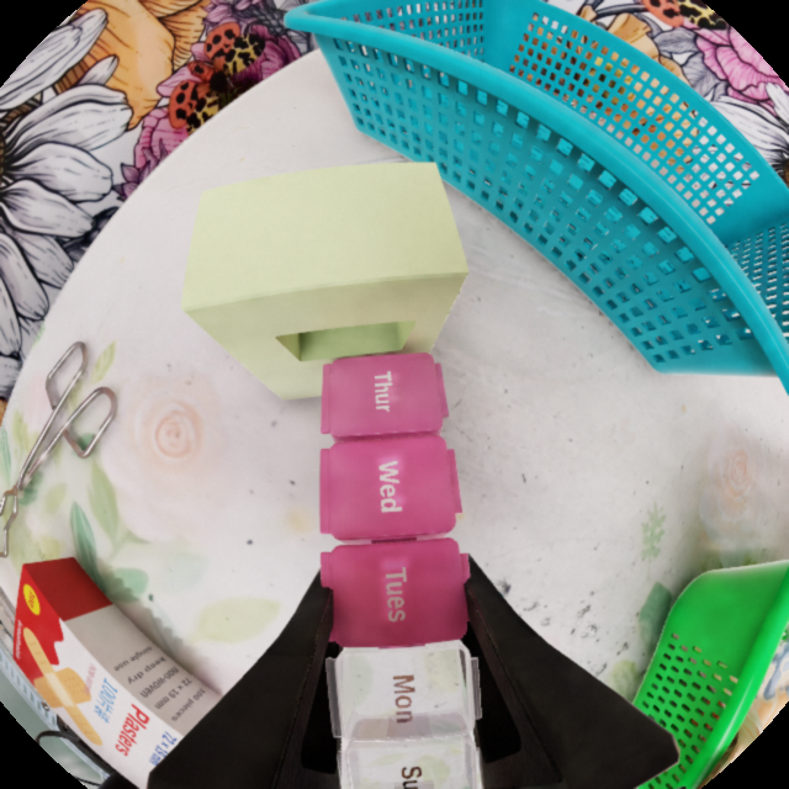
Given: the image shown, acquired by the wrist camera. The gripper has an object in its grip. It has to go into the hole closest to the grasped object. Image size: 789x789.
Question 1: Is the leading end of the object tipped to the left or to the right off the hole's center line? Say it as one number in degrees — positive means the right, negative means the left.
4
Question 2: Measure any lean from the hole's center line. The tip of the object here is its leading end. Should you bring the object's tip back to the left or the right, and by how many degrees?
The left, 4°
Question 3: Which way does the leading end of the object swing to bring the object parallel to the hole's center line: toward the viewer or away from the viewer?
toward
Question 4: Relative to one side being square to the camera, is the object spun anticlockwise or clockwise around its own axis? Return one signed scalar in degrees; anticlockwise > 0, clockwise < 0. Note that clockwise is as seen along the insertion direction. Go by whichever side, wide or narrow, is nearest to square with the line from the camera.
1
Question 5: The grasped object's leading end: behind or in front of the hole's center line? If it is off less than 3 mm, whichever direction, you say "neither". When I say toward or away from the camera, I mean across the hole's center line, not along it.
behind
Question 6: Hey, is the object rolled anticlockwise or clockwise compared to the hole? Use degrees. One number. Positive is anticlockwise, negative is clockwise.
3
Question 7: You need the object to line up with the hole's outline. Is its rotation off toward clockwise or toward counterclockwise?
It's off toward counterclockwise.
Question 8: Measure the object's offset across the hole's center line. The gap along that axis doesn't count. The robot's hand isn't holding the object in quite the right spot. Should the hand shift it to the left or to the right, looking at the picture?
It should shift it to the left.
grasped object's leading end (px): [383, 373]
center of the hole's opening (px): [347, 342]
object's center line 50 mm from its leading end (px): [393, 519]
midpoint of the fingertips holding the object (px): [397, 574]
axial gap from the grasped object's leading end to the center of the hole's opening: 5.3 mm
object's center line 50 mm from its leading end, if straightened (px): [403, 518]
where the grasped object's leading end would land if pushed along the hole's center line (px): [381, 359]
